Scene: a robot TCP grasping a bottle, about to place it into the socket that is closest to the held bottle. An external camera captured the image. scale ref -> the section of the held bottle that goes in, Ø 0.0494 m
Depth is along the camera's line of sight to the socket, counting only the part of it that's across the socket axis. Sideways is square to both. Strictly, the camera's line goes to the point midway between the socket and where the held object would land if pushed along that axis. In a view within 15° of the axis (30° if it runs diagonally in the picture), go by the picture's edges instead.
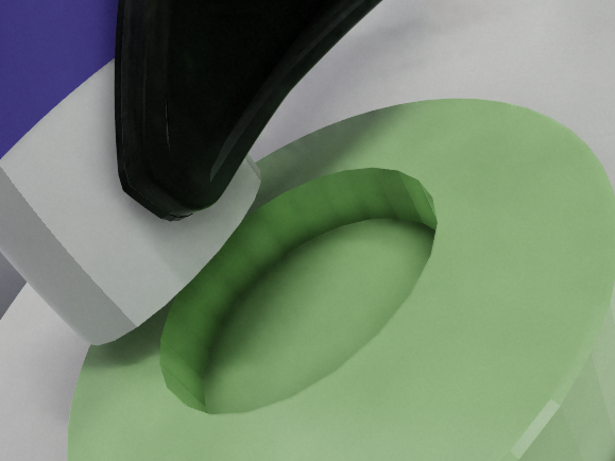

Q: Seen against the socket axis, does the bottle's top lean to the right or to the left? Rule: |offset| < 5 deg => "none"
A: none
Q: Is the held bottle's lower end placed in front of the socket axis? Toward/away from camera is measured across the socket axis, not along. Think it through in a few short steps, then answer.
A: Leading end at (164, 246), socket at (284, 270)
Gap along the axis ≈ 6.1 mm
Pushed straight in, it lands at (181, 267)
Its miss has a component of 68.8 px away from the viewer
Scale that way ≈ 2.38 px/mm
Offset = 68.8 / 2.38 = 28.9 mm
Final answer: no
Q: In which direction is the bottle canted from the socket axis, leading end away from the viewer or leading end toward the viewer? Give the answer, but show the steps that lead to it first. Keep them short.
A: If it were straight, the bottle would be seen about 70° from end-on
It's seen about 74° from end-on
Its top leans 74 - 70 = 4° away from the viewer, so its leading end points toward the viewer
Final answer: toward
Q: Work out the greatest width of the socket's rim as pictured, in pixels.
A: 327
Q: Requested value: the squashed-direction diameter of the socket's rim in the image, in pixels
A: 176
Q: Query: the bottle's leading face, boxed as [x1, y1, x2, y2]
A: [81, 164, 261, 345]
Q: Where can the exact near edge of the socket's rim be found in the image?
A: (366, 345)
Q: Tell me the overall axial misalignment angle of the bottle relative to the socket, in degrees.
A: 4
